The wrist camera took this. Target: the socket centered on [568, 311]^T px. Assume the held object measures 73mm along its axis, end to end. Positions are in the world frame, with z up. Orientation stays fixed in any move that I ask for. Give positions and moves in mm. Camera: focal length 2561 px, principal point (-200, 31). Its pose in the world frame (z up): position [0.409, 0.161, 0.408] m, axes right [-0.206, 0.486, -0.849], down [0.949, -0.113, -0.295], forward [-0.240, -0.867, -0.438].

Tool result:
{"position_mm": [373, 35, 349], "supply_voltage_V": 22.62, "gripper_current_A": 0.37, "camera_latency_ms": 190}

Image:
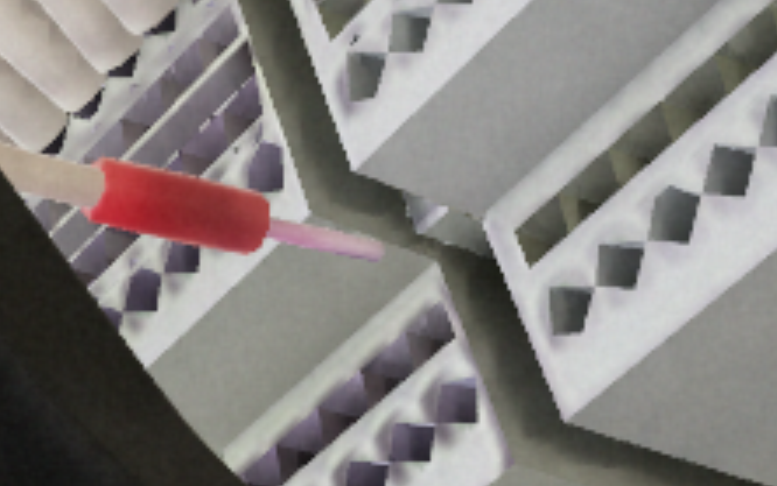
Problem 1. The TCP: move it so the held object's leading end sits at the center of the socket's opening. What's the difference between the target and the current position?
[-2, -6, -22]

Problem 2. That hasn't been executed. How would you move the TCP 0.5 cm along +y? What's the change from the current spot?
[0, 5, 0]
